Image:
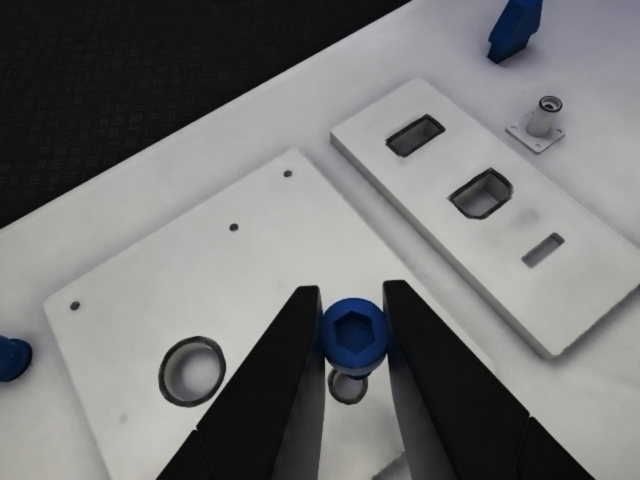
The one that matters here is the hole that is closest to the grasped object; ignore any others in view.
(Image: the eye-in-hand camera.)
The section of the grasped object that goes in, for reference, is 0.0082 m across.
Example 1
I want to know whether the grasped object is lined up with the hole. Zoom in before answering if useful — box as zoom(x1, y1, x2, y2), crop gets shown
zoom(300, 310, 410, 420)
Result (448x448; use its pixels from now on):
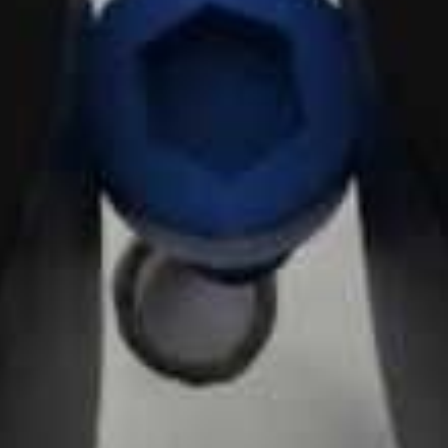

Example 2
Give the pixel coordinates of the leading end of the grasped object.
(232, 212)

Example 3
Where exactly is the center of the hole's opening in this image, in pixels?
(194, 295)

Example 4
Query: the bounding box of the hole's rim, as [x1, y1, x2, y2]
[134, 233, 254, 358]

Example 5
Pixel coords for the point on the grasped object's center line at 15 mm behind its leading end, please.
(226, 153)

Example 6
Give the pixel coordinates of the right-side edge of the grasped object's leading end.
(304, 210)

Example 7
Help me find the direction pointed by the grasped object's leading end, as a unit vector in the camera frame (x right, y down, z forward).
[0.10, 0.46, 0.88]

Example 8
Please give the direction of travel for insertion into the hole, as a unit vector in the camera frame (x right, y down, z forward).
[0.08, 0.45, 0.89]

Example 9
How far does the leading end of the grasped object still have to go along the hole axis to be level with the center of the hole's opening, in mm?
Can't tell exactly from nearly end-on: roughly 20 to 34 mm. A side view would help.

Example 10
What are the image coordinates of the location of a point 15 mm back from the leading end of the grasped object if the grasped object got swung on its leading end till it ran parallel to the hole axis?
(233, 155)

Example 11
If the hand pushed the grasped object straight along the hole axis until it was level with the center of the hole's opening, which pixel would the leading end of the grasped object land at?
(231, 291)
